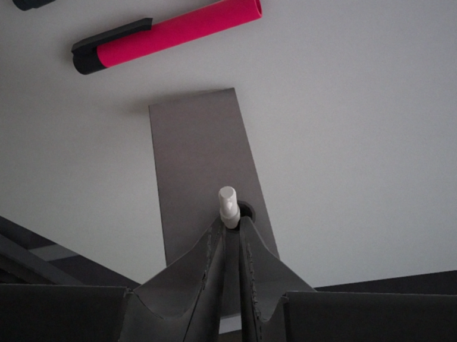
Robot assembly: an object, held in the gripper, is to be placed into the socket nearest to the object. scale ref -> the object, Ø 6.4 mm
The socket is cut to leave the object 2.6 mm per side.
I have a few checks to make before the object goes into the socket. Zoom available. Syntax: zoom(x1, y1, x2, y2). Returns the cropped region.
zoom(150, 150, 310, 310)
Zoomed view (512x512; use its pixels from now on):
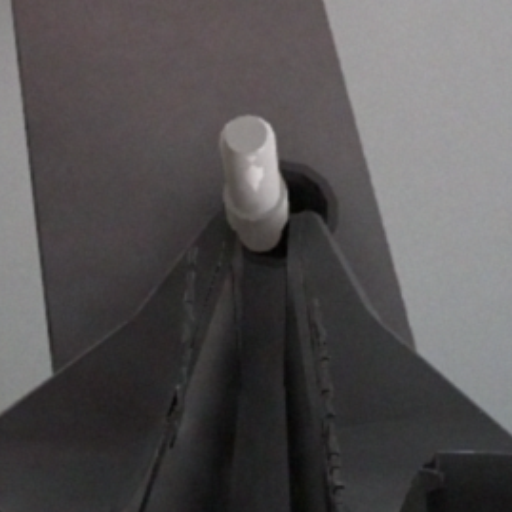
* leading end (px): (260, 232)
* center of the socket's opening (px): (279, 213)
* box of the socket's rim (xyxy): [231, 169, 328, 258]
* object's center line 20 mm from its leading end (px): (247, 144)
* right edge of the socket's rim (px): (328, 203)
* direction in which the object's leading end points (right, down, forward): [0.07, 0.52, 0.85]
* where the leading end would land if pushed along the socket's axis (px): (271, 282)
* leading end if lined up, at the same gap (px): (270, 160)
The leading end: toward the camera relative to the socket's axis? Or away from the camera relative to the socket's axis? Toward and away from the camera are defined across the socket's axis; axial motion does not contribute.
toward
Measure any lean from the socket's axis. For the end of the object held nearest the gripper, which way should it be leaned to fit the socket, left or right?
left
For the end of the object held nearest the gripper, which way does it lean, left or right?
right
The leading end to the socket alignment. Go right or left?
right
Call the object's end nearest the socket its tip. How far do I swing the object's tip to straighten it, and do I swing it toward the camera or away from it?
2°, toward the camera
